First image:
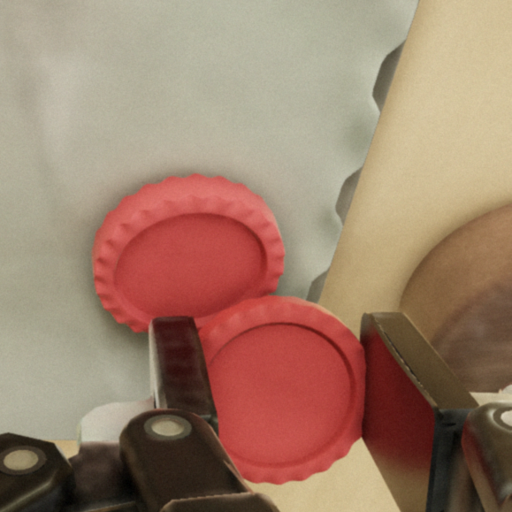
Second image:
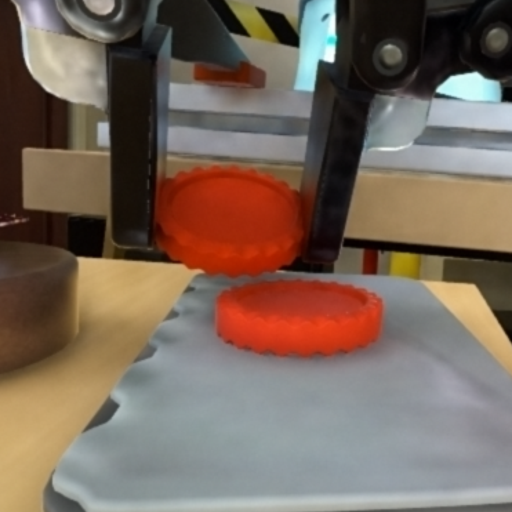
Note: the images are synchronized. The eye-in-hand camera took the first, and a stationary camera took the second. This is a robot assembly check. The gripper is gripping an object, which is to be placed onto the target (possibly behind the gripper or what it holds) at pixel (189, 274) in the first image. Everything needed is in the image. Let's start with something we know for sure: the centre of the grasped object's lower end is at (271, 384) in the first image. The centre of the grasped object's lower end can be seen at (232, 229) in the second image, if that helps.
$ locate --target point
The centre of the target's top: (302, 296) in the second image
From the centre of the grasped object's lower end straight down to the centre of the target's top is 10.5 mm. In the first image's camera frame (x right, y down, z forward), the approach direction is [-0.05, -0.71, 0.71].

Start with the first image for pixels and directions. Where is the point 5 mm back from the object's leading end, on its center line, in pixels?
(276, 394)

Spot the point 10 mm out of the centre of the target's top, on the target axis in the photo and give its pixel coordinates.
(198, 316)

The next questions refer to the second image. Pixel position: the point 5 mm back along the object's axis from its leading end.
(234, 210)

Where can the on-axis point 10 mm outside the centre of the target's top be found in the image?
(305, 246)

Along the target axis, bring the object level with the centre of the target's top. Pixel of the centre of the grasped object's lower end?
(230, 276)

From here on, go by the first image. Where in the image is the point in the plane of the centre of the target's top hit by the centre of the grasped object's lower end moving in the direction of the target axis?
(259, 340)

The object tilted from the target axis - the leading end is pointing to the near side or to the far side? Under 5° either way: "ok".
Far side

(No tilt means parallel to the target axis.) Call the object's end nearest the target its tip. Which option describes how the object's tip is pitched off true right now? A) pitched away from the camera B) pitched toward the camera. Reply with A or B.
A

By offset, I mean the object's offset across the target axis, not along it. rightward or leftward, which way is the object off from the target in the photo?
rightward

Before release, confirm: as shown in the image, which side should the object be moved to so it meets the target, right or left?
Left

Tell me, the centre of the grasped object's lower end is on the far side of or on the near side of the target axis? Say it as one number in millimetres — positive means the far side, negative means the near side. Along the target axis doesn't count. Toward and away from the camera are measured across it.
+19.9

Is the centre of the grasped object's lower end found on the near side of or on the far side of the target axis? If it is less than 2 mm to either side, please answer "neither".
Far side

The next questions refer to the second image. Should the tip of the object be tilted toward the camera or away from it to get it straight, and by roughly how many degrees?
Toward the camera, 29°

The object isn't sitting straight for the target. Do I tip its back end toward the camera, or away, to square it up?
Away
